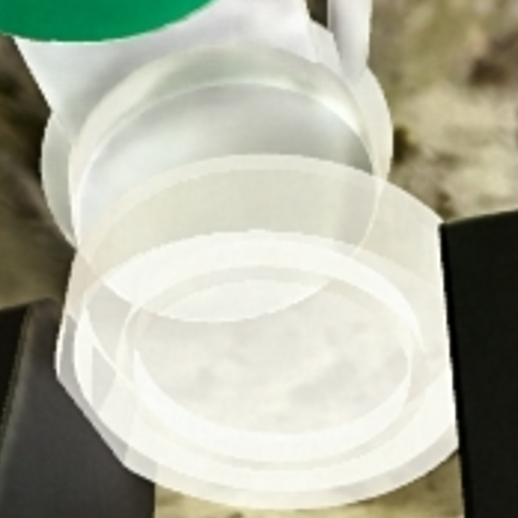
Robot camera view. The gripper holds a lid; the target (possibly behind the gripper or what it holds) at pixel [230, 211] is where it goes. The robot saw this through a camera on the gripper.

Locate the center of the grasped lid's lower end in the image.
(276, 320)

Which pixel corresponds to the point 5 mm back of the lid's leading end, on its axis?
(273, 368)

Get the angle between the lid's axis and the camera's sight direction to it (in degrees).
46°

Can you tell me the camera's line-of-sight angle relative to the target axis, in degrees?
34°

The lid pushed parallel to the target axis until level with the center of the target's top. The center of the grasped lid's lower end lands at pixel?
(254, 229)

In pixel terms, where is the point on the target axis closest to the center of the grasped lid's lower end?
(249, 302)

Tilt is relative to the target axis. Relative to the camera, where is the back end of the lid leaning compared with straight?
Away from the camera

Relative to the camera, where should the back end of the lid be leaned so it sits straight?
Toward the camera

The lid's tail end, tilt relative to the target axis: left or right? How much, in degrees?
Left, 12°

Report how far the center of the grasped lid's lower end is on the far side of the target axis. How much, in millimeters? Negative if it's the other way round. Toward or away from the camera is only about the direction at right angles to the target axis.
+2.4

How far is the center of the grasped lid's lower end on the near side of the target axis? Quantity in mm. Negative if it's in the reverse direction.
-2.4

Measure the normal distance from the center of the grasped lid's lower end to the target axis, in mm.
2.9 mm
